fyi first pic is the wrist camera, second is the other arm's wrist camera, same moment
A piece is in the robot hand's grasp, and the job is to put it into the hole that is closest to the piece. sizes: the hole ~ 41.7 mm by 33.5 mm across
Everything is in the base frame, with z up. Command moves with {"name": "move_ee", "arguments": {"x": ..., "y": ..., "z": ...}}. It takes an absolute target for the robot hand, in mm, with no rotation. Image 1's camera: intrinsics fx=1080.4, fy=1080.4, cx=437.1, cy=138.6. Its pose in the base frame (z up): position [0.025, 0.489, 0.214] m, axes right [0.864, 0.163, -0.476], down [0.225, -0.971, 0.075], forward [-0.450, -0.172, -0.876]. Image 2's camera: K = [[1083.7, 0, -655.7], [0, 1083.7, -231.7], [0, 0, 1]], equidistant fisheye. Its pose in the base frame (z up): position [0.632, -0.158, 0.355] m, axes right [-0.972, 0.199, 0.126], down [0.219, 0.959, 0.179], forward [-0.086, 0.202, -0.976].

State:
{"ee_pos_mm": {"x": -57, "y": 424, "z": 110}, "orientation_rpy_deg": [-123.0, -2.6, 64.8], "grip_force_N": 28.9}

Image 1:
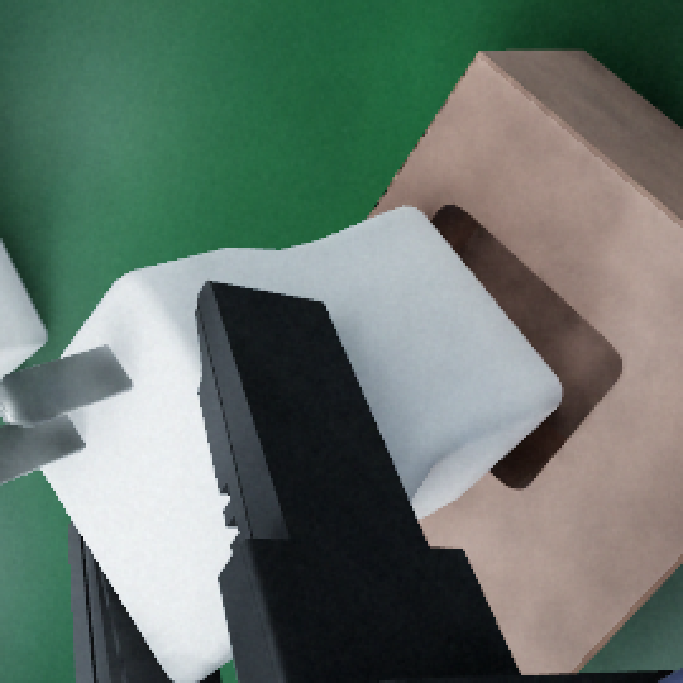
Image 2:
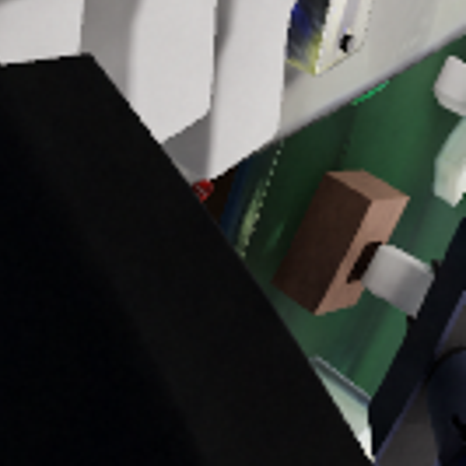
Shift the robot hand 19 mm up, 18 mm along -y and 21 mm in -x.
{"name": "move_ee", "arguments": {"x": -78, "y": 406, "z": 129}}
